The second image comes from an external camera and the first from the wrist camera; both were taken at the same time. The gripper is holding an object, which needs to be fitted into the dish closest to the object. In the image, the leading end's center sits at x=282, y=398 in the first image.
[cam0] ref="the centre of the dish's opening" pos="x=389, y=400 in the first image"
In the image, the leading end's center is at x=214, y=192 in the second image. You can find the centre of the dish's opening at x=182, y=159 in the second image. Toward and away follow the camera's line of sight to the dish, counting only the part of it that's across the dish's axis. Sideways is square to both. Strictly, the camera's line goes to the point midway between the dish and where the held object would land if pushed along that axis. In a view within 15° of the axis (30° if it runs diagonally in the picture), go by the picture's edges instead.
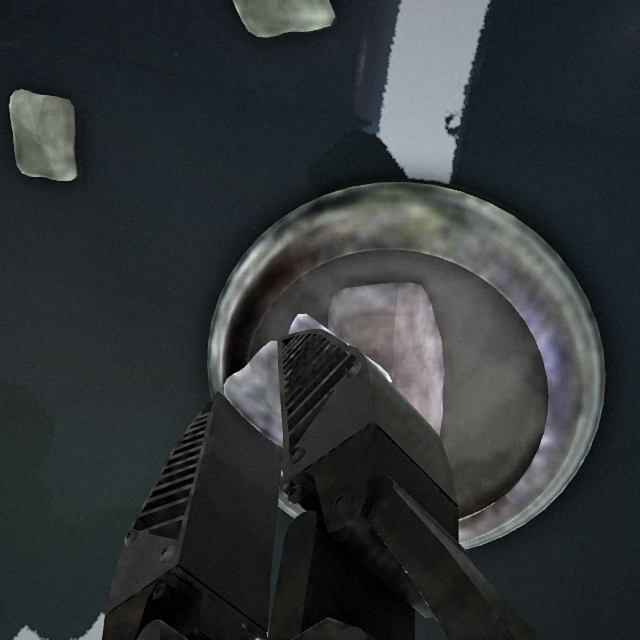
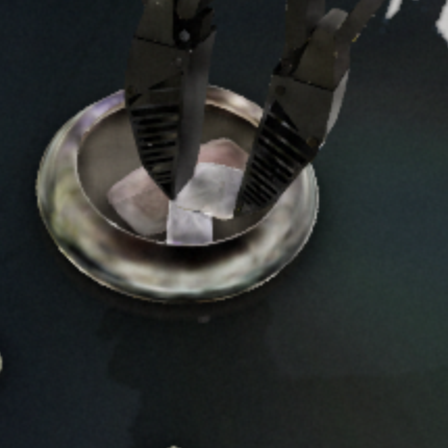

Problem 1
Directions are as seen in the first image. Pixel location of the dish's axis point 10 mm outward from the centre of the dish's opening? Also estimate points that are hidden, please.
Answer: x=385, y=413
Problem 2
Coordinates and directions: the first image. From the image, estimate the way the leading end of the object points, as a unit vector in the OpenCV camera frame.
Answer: [0.08, -0.33, 0.94]
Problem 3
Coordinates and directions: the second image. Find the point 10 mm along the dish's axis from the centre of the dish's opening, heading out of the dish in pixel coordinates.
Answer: x=184, y=143
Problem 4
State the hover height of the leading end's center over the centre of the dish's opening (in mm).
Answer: 10.9
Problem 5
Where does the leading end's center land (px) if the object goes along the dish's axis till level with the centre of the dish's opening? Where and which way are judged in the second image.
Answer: x=211, y=210
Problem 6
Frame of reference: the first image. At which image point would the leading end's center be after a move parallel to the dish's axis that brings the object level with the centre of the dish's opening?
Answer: x=291, y=384
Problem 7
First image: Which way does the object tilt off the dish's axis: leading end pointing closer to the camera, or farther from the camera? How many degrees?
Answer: 0.2 deg closer
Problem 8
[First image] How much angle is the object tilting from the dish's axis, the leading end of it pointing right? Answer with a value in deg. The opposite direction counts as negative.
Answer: -8.1
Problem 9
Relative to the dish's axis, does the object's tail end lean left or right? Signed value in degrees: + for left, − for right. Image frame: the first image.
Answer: -8.1
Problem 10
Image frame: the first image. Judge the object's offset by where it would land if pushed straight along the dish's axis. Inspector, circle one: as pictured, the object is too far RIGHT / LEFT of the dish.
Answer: Left
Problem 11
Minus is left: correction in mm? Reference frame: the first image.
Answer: 27.8 mm
